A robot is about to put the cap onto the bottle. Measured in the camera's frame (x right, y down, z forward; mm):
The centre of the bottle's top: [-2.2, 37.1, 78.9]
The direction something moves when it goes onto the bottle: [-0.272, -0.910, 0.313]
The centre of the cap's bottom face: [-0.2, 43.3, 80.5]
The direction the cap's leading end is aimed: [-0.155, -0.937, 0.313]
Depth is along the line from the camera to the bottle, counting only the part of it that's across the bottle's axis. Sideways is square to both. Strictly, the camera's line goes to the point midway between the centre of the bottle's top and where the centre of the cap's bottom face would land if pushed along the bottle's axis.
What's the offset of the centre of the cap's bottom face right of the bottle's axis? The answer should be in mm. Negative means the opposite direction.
1
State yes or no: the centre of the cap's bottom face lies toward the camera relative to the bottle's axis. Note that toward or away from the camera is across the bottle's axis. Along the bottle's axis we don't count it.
no
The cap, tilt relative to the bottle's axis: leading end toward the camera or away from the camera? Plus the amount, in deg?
toward, 1°
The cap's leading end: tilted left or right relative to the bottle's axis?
right
